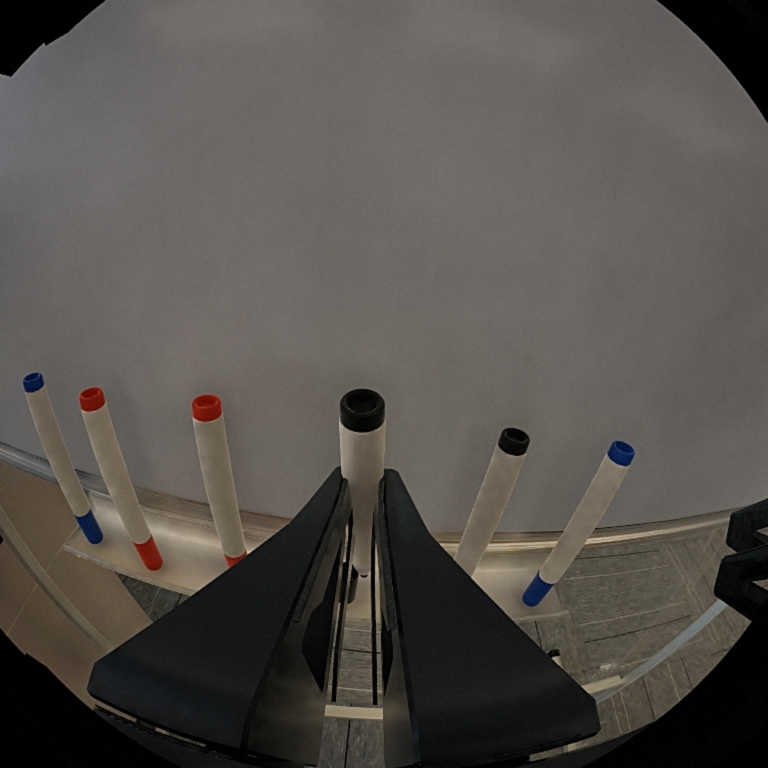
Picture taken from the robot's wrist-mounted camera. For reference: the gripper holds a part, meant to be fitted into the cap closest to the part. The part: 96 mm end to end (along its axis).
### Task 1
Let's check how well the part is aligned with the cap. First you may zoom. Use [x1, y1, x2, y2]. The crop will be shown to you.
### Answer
[320, 520, 420, 620]
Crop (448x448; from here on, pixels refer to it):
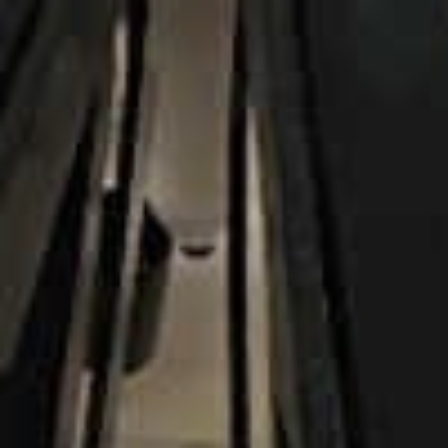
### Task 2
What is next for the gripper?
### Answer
Tilt the part's top 4° right and 10° away from the camera, pivoting on its leading end. Move the part 7.5 mm left and 3.1 mm away from the camera. Then slide it straight in.
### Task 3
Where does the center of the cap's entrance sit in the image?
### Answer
[119, 230]
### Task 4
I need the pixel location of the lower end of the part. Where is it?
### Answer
[197, 252]
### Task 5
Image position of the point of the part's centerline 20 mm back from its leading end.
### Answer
[195, 163]
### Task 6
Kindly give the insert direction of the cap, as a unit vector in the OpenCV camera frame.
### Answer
[-0.11, 0.88, 0.46]
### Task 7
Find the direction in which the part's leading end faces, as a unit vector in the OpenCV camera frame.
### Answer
[-0.04, 0.80, 0.61]
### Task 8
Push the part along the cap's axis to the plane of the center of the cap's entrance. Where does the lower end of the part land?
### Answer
[195, 265]
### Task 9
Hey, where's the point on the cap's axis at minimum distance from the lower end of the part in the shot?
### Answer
[120, 215]
